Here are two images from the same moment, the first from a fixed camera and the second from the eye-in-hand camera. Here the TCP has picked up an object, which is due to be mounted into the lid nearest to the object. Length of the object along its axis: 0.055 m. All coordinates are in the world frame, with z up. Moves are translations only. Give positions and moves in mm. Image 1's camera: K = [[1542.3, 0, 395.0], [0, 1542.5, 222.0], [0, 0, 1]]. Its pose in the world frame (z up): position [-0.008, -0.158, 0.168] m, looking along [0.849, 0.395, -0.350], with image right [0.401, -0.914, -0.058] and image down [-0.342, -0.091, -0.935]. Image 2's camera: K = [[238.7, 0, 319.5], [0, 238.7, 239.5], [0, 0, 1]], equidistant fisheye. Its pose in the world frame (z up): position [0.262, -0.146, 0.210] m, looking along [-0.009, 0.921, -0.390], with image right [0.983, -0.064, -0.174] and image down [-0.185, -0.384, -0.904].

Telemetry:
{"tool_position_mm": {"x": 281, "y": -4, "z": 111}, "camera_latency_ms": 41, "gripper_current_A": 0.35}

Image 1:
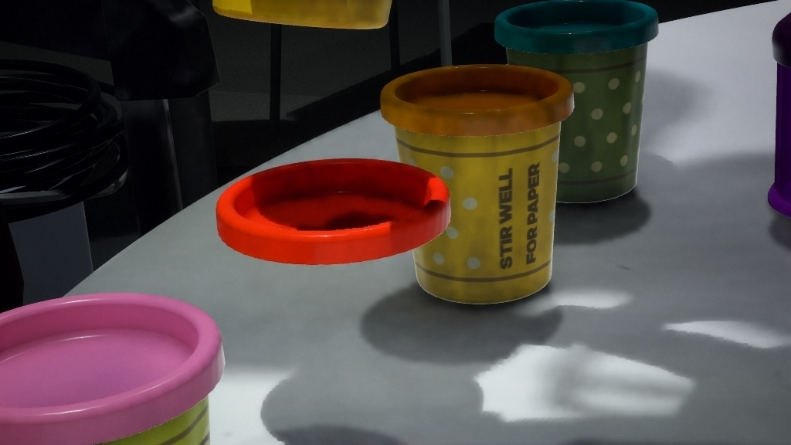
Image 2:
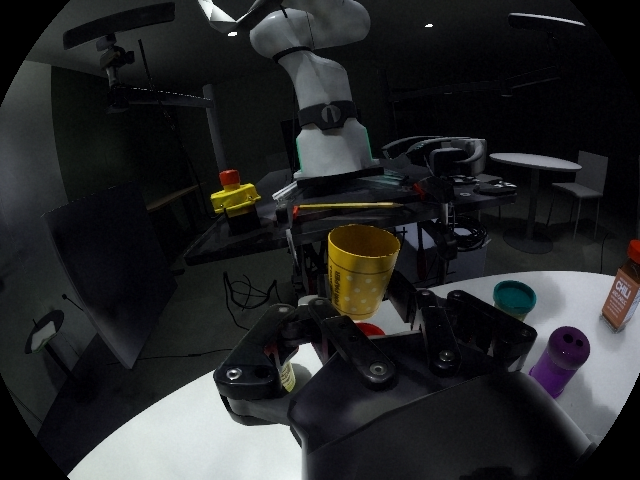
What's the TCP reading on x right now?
281
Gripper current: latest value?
0.35 A
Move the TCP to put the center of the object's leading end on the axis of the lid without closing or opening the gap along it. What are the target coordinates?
{"x": 279, "y": -10, "z": 111}
